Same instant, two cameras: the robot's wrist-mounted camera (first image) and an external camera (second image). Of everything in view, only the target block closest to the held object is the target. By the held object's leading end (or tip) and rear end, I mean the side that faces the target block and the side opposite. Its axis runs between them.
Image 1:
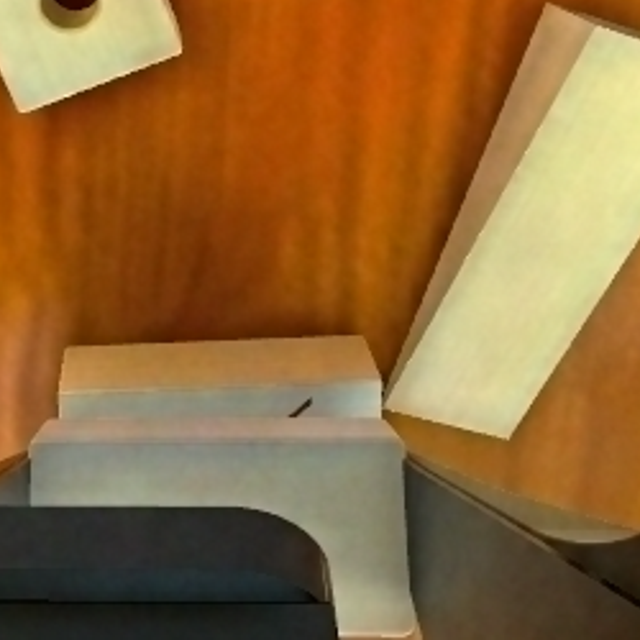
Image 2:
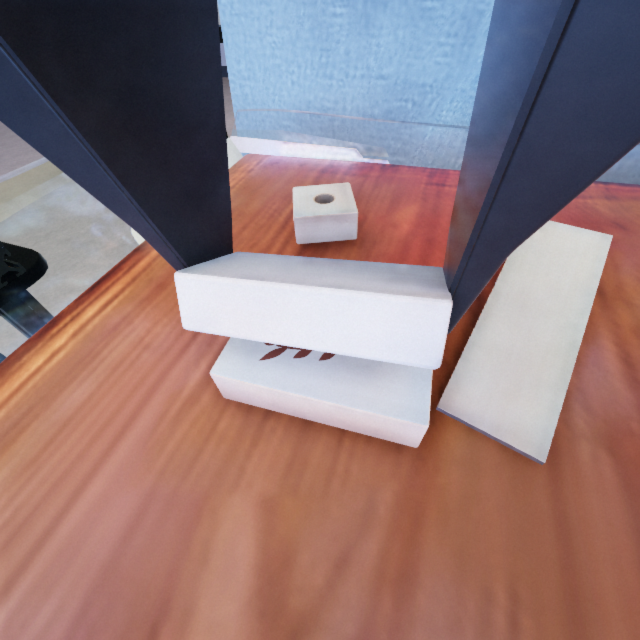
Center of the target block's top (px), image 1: (221, 454)
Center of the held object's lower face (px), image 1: (216, 504)
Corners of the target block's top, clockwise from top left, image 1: (55, 392), (384, 377), (378, 512), (63, 528)
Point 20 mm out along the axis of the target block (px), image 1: (232, 539)
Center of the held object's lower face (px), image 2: (315, 324)
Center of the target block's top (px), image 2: (324, 353)
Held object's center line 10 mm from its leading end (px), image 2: (315, 288)
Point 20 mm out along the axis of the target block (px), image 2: (321, 305)
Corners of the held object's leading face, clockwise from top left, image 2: (179, 330), (240, 296), (436, 319), (441, 373)
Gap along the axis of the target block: 12.3 mm
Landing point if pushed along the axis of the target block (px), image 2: (317, 352)
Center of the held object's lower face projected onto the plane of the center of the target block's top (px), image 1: (211, 454)
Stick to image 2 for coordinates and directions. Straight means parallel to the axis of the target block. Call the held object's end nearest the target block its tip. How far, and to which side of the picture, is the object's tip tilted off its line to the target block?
5° to the left
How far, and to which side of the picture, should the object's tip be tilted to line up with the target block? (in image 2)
5° to the right
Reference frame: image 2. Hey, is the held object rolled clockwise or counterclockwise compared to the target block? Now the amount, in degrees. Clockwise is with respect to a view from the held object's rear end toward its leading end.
Clockwise, 1°
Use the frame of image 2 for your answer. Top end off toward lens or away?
away
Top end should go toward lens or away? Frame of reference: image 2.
toward
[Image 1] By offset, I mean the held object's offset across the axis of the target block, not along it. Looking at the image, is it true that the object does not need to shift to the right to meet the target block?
No
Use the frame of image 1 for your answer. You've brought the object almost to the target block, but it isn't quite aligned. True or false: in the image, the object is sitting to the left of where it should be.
True
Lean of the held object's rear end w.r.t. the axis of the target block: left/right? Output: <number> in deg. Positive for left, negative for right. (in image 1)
+1
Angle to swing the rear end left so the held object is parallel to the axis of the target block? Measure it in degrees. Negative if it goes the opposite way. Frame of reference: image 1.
-1
